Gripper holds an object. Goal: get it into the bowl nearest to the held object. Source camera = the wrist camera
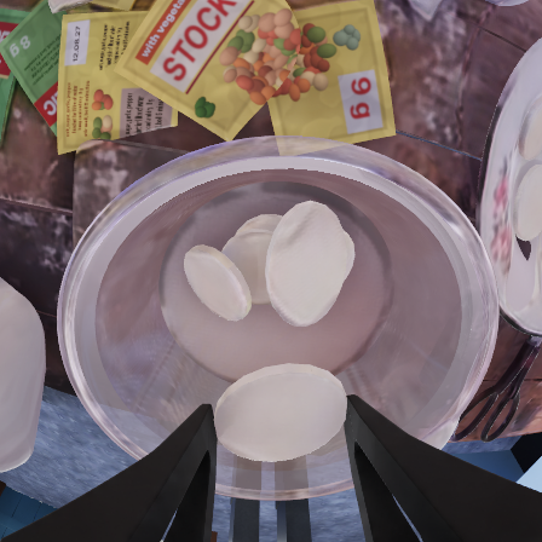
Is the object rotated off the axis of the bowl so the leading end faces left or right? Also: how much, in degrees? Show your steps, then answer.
Leading end at (279, 412)
10 mm back along its center line: (280, 434)
If it were straight, that would be at (280, 436)
The difference has a component of 0.2 px right
At about 3.39 px/mm, that's 0.2 / 3.39 = 0.1 mm
Its rear end leans asin(0.1 / 10) = 1° that way, so its leading end points left
Final answer: left, 1°
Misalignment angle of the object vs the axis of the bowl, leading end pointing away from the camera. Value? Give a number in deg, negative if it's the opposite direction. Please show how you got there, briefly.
Leading end at (279, 412)
10 mm back along its center line: (280, 434)
If it were straight, that would be at (280, 436)
The difference has a component of 1.3 px closer to the camera
At about 2.0 px/mm, that's 1.3 / 2.0 = 0.6 mm
Its rear end leans asin(0.6 / 10) = 3° that way, so its leading end points farther from the camera
Final answer: 3
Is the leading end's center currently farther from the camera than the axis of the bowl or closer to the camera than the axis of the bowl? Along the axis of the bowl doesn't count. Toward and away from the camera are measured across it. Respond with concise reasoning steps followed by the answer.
Leading end at (279, 412), bowl at (282, 389)
Gap along the axis ≈ 19.7 mm
Pushed straight in, it lands at (278, 372)
Its miss has a component of 17.1 px closer to the camera
Scale that way ≈ 1.94 px/mm
Offset = 17.1 / 1.94 = 8.8 mm
Final answer: closer
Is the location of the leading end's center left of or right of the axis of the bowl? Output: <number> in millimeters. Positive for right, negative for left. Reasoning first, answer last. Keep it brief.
Leading end at (279, 412), bowl at (282, 389)
Gap along the axis ≈ 19.7 mm
Pushed straight in, it lands at (278, 372)
Its miss has a component of 4.0 px left
Scale that way ≈ 2.72 px/mm
Offset = 4.0 / 2.72 = 1.5 mm
Final answer: -1.5
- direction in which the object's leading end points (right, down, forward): [-0.01, -0.29, 0.96]
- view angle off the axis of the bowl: 44°
